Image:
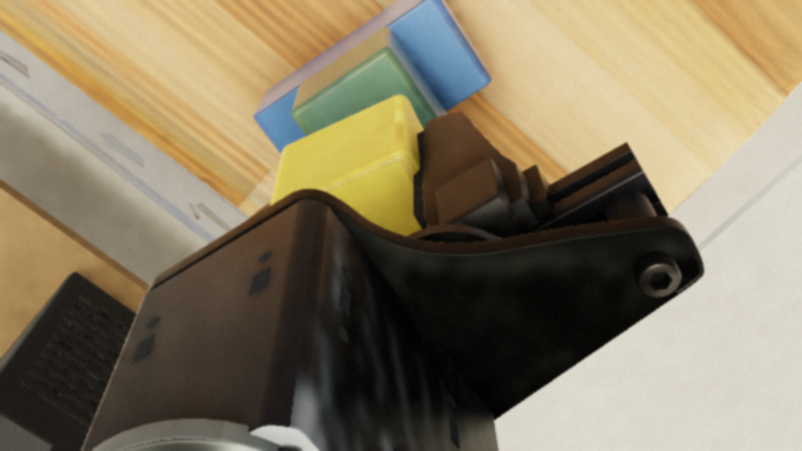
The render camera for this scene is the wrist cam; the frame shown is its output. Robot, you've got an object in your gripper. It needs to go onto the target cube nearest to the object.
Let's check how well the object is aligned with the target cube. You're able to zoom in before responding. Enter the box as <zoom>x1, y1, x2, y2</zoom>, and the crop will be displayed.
<zoom>140, 0, 520, 380</zoom>
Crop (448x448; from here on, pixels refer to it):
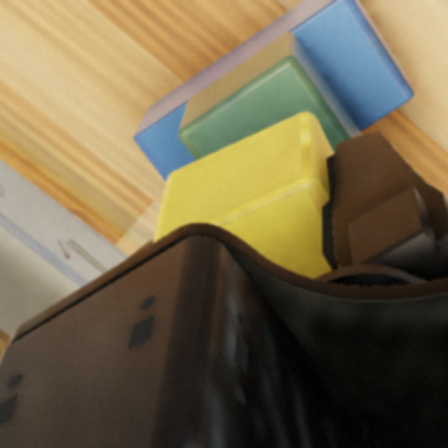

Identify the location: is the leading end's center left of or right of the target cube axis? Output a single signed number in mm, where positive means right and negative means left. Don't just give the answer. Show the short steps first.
Leading end at (274, 208), target cube at (275, 154)
Gap along the axis ≈ 27.3 mm
Pushed straight on, it lands at (274, 165)
Its miss has a component of 0.8 px left
Scale that way ≈ 4.85 px/mm
Offset = 0.8 / 4.85 = 0.2 mm
So: -0.2

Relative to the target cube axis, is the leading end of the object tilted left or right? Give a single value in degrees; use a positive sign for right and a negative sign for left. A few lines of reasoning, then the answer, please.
Leading end at (274, 208)
10 mm back along its center line: (273, 234)
If it were straight, that would be at (274, 227)
The difference has a component of 0.2 px left
At about 5.71 px/mm, that's 0.2 / 5.71 = 0.0 mm
Its rear end leans asin(0.0 / 10) = 0° that way
So: 0

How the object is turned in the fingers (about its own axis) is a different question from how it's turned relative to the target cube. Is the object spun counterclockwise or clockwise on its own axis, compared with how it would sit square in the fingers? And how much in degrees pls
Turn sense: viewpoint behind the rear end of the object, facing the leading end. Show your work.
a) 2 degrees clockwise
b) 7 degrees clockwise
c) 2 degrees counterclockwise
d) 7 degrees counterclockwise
Across its leading end, its midline runs from (202, 240) to (348, 176)
Square in the fingers, that would run from (208, 248) to (343, 167)
So it's rolled about 7° clockwise
So: b

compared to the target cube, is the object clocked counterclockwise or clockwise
clockwise

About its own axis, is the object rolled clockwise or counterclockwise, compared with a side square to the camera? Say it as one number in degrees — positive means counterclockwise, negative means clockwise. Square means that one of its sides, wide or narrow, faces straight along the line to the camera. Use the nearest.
+28

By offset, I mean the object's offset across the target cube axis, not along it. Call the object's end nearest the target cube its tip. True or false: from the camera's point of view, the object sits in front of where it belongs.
False

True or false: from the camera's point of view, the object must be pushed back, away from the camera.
False

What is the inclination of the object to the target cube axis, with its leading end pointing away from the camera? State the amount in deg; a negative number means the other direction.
-8

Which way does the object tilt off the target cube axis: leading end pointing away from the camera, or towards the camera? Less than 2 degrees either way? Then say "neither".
Towards
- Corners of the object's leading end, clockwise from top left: (162, 173), (311, 105), (381, 242), (240, 302)
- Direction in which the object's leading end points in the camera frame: [-0.02, -0.50, 0.87]
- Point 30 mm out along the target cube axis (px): (275, 201)
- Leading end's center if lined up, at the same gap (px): (275, 196)
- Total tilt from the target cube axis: 8 degrees
